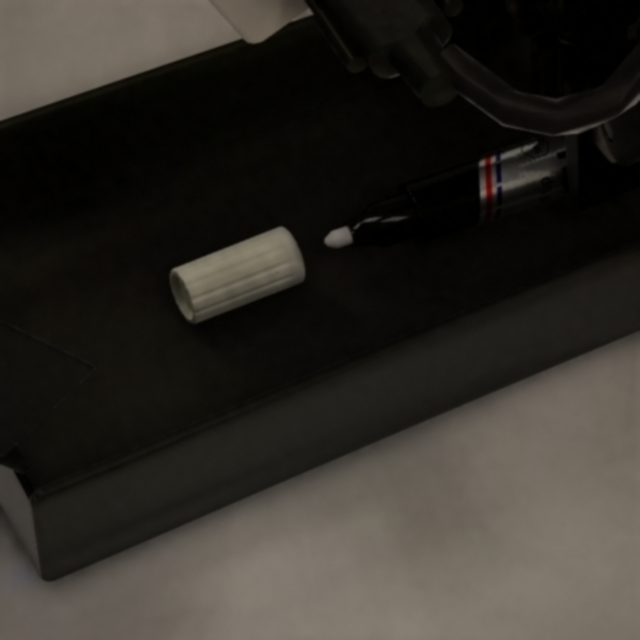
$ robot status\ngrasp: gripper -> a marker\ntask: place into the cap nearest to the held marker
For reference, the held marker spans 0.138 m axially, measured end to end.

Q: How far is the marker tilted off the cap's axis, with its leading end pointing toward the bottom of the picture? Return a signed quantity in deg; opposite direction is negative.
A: -3

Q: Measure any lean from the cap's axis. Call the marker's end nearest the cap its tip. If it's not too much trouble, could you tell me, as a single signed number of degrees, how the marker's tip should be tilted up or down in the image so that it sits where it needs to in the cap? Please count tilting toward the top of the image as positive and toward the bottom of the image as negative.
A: -3°

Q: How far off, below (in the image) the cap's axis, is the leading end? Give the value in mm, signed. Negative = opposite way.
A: 0.3

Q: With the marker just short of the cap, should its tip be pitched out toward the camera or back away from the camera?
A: Out toward the camera

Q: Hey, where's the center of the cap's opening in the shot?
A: (291, 254)

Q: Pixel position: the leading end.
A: (324, 243)

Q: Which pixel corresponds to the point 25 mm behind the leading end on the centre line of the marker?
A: (424, 209)

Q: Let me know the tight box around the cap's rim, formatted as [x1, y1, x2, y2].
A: [279, 230, 303, 278]

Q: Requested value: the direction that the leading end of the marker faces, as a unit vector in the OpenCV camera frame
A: [-0.92, 0.32, -0.22]

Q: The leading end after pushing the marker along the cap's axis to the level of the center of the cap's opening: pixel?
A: (292, 255)
